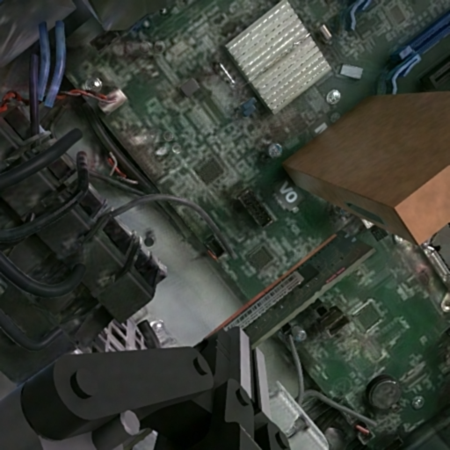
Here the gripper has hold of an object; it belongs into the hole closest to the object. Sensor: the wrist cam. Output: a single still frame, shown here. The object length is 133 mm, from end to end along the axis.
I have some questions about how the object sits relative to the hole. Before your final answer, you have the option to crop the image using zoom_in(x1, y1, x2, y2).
zoom_in(190, 110, 450, 370)
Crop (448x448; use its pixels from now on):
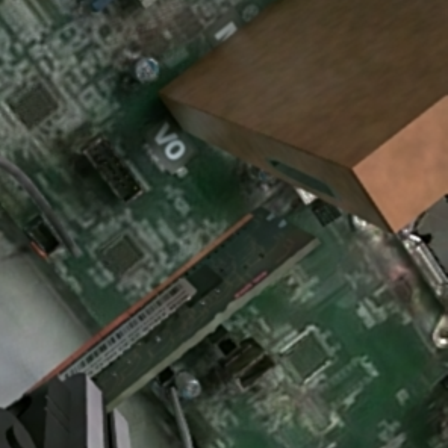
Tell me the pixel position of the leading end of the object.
(287, 222)
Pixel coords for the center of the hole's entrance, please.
(299, 176)
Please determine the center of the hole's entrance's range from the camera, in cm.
20.2 cm
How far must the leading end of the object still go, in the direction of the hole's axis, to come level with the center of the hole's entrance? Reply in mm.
8.7 mm
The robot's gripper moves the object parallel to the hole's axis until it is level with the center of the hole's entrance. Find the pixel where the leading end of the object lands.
(319, 197)
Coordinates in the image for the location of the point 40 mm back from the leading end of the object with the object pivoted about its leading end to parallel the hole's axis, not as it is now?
(142, 335)
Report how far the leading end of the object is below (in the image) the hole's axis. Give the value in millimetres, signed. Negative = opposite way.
6.3
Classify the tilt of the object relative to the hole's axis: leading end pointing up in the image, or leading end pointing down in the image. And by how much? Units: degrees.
Up, 1°
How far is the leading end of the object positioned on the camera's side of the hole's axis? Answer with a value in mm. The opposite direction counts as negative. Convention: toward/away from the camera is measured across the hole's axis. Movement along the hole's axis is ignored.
2.2
